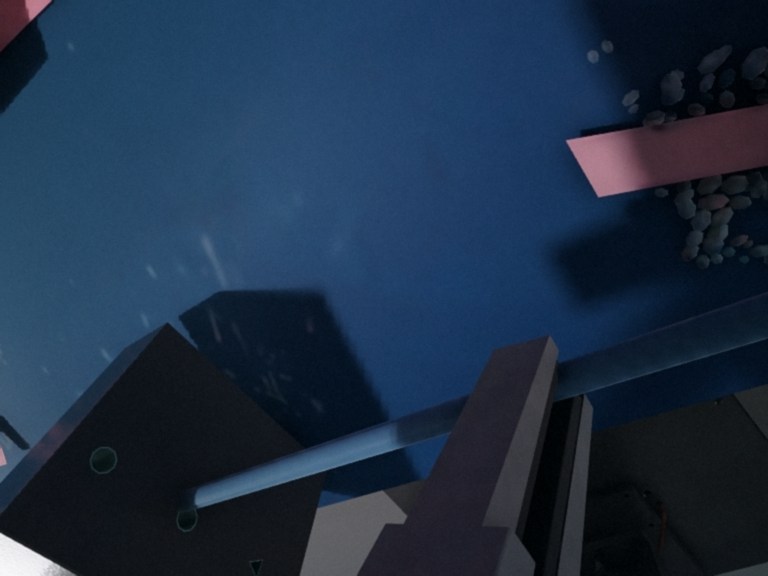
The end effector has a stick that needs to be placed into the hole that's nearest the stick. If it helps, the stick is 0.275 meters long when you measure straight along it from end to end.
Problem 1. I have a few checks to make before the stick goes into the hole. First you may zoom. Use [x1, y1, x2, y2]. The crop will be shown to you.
[140, 460, 250, 570]
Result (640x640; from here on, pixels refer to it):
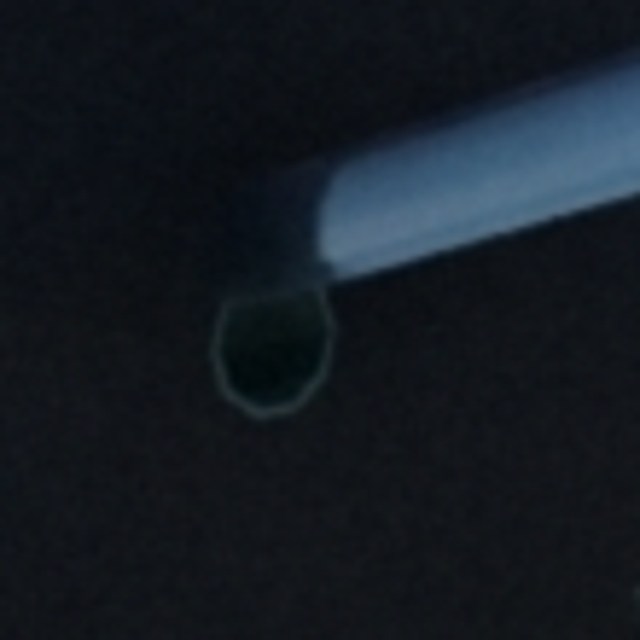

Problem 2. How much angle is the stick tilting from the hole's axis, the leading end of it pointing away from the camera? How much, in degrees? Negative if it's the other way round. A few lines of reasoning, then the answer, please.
If it were straight, the stick would be seen about 36° from end-on
It's seen about 31° from end-on
Its rear end leans 36 - 31 = 5° towards the camera, so its leading end points away from the camera
Answer: 5

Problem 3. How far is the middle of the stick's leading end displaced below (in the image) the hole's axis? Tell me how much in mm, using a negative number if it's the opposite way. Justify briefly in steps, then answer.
Leading end at (252, 243), hole at (274, 339)
Gap along the axis ≈ 2.7 mm
Pushed straight in, it lands at (224, 252)
Its miss has a component of 100.1 px up in the image
Scale that way ≈ 17.4 px/mm
Offset = 100.1 / 17.4 = 5.8 mm
Answer: -5.8

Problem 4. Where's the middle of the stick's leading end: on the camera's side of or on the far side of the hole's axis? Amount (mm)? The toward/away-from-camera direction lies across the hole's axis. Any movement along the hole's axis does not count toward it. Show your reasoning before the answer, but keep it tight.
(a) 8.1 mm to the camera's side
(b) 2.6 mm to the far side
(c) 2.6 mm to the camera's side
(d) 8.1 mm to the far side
Leading end at (252, 243), hole at (274, 339)
Gap along the axis ≈ 2.7 mm
Pushed straight in, it lands at (224, 252)
Its miss has a component of 39.0 px towards the camera
Scale that way ≈ 15.08 px/mm
Offset = 39.0 / 15.08 = 2.6 mm
Answer: c

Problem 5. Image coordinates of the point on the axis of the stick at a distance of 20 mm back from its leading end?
(448, 180)

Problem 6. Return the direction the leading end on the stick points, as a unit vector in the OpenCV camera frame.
[-0.78, 0.41, 0.47]

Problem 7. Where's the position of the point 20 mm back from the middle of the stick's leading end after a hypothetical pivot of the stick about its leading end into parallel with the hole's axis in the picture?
(471, 169)
